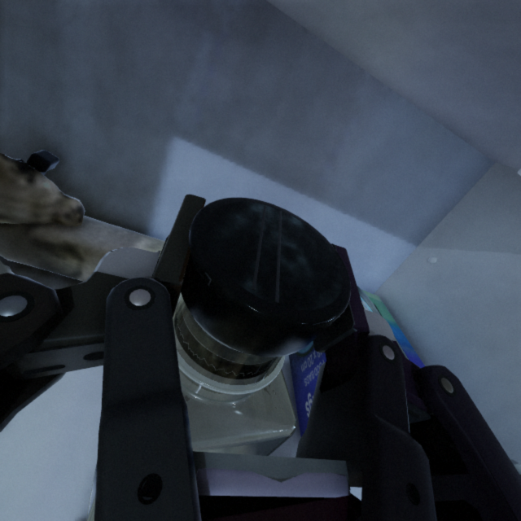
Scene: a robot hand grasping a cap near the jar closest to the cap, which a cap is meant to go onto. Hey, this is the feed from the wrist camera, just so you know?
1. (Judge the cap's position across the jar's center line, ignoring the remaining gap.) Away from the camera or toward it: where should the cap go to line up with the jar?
Away from it
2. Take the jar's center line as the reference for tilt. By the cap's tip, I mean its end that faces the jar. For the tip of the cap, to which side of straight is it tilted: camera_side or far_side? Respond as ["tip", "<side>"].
["tip", "far_side"]
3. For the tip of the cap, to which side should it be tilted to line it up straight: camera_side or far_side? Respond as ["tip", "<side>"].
["tip", "camera_side"]
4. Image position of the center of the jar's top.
x=243, y=303
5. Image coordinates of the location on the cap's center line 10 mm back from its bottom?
x=266, y=266
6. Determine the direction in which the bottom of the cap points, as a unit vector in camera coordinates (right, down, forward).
[-0.39, 0.68, 0.63]
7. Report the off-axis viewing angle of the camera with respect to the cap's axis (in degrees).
46
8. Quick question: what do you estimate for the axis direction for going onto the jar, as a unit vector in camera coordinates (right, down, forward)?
[-0.42, 0.77, 0.48]
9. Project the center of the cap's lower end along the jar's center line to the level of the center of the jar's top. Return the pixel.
x=241, y=309
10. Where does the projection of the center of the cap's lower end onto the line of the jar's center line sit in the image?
x=257, y=279
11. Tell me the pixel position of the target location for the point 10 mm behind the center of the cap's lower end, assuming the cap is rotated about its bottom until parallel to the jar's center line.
x=267, y=263
